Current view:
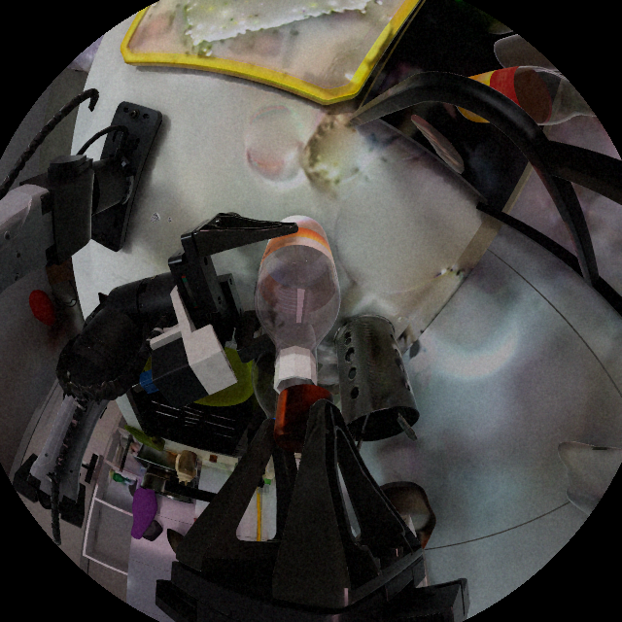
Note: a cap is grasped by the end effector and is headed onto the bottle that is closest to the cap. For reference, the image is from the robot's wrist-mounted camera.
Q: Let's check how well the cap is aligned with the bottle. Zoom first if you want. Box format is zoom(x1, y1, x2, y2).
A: zoom(230, 340, 360, 470)
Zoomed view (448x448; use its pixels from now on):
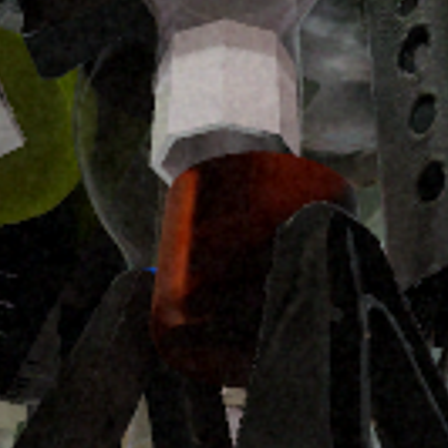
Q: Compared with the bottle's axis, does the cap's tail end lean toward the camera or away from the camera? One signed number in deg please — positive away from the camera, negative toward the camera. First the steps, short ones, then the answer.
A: Leading end at (262, 209)
20 mm back along its center line: (258, 332)
If it were straight, that would be at (265, 336)
The difference has a component of 3.6 px toward the camera
At about 2.76 px/mm, that's 3.6 / 2.76 = 1.3 mm
Its tail end leans asin(1.3 / 20) = 4° that way, so its leading end points away from the camera
=> -4
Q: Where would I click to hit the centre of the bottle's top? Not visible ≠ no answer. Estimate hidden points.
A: (225, 165)
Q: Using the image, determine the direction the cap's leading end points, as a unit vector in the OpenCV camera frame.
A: [0.01, -0.56, 0.83]
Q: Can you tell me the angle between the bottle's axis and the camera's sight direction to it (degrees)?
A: 56°
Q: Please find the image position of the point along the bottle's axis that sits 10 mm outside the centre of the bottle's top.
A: (225, 222)
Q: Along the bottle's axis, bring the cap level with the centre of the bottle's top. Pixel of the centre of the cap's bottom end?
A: (261, 162)
